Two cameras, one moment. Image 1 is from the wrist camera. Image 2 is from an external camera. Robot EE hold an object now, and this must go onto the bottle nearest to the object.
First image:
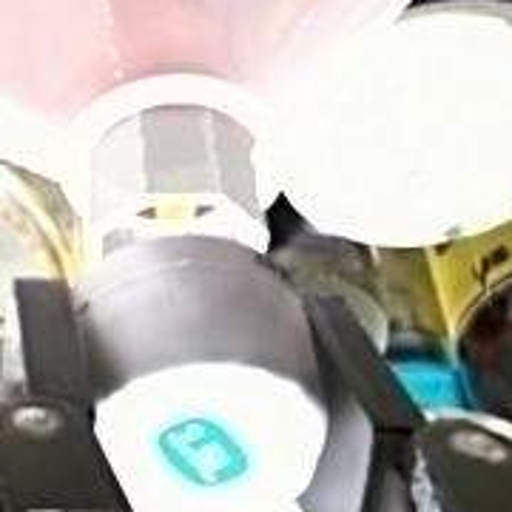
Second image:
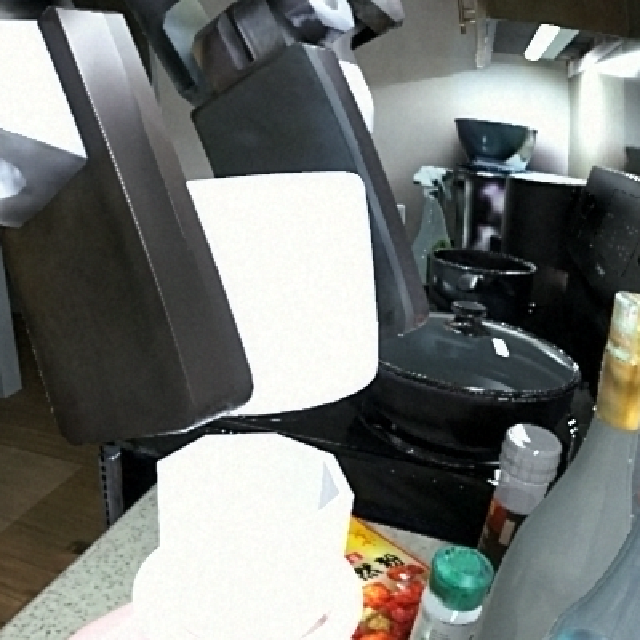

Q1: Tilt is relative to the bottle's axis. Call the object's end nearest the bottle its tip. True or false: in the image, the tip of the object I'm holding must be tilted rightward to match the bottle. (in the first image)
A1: True
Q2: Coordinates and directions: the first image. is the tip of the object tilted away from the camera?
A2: yes
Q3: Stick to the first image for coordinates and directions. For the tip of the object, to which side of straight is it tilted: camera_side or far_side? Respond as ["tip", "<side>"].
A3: ["tip", "far_side"]
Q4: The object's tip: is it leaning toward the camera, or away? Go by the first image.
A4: away
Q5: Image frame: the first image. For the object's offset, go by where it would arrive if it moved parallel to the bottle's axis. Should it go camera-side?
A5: No.
